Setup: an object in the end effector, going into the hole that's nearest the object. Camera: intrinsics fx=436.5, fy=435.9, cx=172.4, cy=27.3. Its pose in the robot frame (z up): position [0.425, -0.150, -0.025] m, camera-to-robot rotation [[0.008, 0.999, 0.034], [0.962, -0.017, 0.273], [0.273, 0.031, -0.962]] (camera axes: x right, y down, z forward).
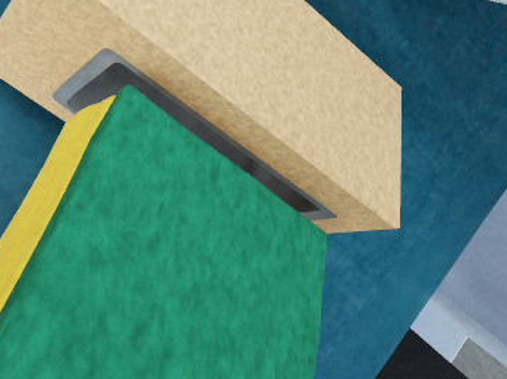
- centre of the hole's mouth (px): [187, 154]
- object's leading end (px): [196, 170]
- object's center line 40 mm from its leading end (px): [139, 340]
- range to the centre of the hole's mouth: 13.3 cm
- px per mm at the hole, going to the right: 3.4
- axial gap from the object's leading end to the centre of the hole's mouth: 6.5 mm
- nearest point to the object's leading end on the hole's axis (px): [180, 174]
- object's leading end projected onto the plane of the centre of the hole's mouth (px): [203, 150]
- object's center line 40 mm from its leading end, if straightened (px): [137, 339]
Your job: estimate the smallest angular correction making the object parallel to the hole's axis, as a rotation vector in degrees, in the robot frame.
[0, 0, 0]
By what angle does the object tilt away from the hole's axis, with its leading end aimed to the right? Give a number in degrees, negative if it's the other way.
-1
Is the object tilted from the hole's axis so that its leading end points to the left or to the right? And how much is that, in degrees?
left, 1 degree
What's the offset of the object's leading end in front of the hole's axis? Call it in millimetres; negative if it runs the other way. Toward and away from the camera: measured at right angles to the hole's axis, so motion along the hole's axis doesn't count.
6.3
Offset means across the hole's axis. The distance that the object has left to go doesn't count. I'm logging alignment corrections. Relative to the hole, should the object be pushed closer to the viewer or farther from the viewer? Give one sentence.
It should be pushed farther from the viewer.
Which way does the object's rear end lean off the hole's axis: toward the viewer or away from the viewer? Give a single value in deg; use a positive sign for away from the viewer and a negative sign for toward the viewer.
0
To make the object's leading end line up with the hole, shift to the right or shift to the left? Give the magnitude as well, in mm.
left, 3.8 mm
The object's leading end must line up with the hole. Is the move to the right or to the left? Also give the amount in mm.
left, 3.8 mm
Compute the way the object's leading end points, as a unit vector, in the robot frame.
[-0.67, 0.51, -0.55]
